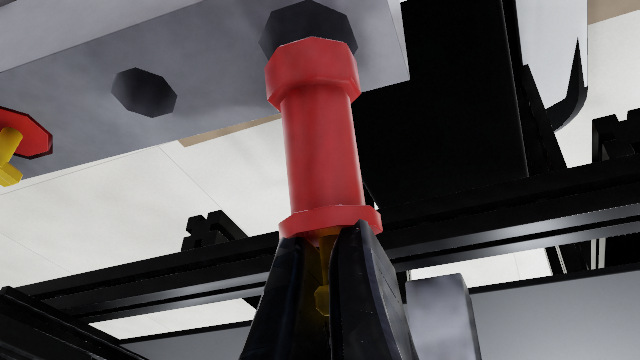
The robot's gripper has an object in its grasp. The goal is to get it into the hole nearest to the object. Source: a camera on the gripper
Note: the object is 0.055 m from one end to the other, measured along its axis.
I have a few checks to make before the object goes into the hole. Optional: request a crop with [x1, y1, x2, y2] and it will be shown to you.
[130, 0, 450, 320]
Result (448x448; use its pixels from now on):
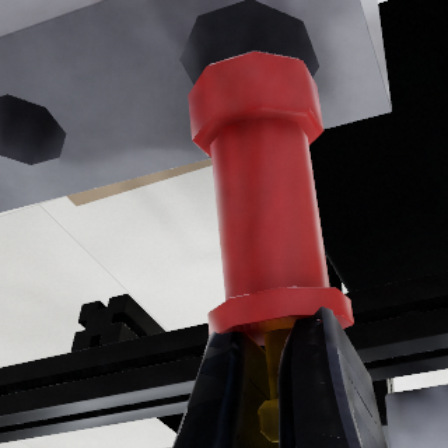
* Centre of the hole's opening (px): [249, 62]
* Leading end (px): [252, 85]
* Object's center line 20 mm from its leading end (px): [266, 201]
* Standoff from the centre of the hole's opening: 6 mm
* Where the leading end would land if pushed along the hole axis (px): [254, 60]
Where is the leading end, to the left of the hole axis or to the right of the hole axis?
Right
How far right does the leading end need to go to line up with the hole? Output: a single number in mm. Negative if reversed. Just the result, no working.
-1
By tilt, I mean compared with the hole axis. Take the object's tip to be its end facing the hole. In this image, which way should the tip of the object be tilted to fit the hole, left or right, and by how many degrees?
Right, 10 degrees
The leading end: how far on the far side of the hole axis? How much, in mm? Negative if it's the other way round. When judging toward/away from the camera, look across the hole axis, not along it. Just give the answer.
-1
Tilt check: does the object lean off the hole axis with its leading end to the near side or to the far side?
Near side
